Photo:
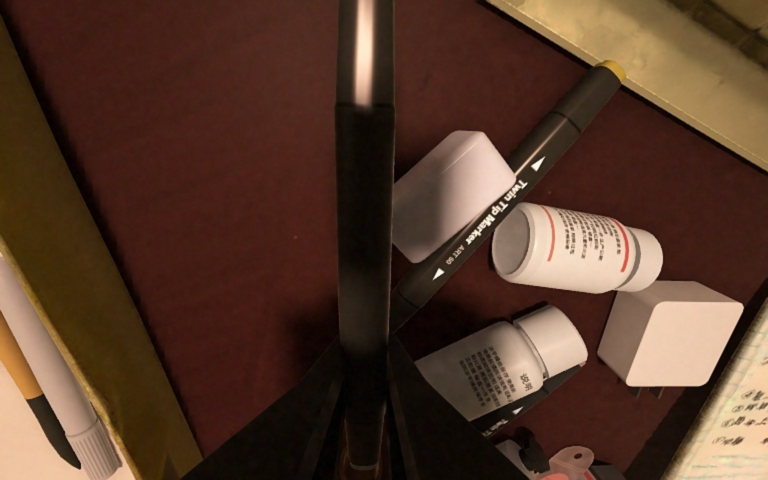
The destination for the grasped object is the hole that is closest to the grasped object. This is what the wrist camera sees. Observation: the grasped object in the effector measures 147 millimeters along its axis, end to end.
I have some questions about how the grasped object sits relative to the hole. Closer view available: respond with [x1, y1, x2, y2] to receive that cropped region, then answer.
[270, 330, 420, 480]
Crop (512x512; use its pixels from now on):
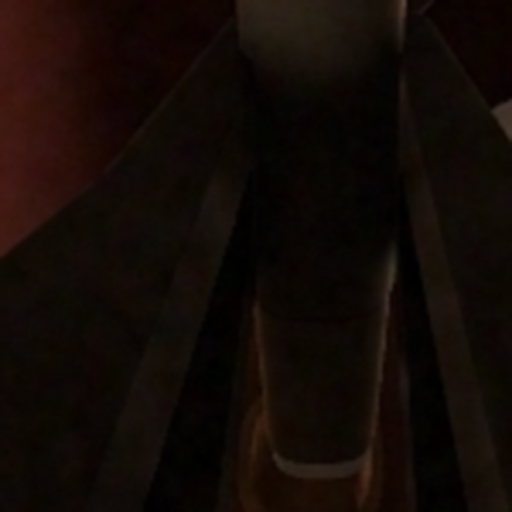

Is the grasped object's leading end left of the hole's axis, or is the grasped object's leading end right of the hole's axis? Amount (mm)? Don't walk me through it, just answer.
Right, 0.8 mm

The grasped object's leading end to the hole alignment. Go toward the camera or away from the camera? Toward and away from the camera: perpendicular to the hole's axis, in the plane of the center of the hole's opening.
Away

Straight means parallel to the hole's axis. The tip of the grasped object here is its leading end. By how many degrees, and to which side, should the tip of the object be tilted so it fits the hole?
5.4° to the left

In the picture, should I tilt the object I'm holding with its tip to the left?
Yes

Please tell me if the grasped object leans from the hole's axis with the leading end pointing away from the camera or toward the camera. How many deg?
Away, 1.9 degrees
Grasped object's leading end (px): (322, 431)
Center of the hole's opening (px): (311, 456)
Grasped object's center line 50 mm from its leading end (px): (324, 62)
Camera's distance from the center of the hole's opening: 15.6 cm
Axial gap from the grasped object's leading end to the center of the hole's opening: 10.4 mm
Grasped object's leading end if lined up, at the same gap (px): (320, 392)
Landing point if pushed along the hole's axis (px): (312, 496)
